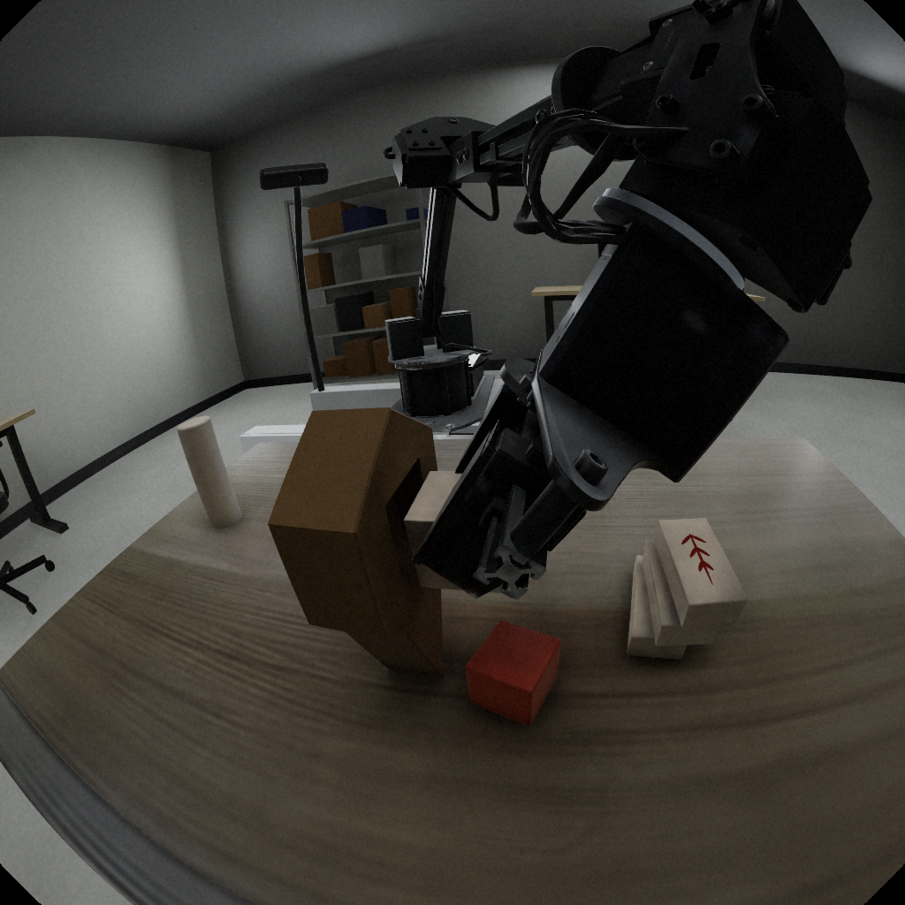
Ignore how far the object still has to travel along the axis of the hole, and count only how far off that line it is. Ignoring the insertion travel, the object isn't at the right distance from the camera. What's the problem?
It's too far from the camera.

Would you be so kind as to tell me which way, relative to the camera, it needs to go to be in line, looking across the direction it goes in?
Toward the camera

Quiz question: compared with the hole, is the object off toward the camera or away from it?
Away from it

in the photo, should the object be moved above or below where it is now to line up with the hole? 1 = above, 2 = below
1

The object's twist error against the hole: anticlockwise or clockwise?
The twist error is anticlockwise.

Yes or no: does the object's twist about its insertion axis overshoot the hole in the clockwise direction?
No
